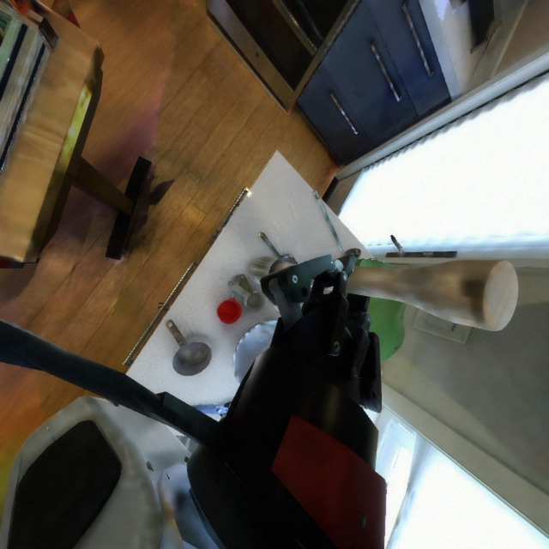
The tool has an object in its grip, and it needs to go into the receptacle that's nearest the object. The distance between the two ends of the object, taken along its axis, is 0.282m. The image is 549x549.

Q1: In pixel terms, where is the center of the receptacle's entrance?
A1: (285, 275)

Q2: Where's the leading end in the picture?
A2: (283, 271)

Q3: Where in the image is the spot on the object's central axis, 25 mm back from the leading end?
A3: (288, 272)

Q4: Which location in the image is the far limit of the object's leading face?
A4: (292, 273)

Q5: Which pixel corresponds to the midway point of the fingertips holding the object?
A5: (354, 273)

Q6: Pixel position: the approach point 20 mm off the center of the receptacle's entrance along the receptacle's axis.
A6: (290, 276)

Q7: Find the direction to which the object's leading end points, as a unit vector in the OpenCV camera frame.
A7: [-0.34, -0.06, 0.94]

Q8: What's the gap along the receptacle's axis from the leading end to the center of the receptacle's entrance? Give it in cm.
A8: Unclear from this far: about 0.00 to 1.60 cm. A closer look would help.

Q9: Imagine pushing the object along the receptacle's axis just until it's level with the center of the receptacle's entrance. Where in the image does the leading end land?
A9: (282, 271)

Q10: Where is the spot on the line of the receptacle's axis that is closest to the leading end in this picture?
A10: (286, 275)

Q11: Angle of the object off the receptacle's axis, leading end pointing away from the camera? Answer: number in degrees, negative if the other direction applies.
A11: 6

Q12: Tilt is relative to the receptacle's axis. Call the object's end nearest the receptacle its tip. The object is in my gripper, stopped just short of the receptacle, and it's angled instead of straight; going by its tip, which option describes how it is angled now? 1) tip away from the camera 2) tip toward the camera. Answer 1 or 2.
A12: 1

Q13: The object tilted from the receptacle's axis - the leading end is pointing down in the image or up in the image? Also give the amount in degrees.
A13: 1° down

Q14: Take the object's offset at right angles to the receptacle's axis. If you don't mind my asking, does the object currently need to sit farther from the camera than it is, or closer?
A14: farther

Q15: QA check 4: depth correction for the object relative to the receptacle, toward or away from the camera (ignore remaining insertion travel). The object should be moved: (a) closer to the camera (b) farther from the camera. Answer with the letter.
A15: b
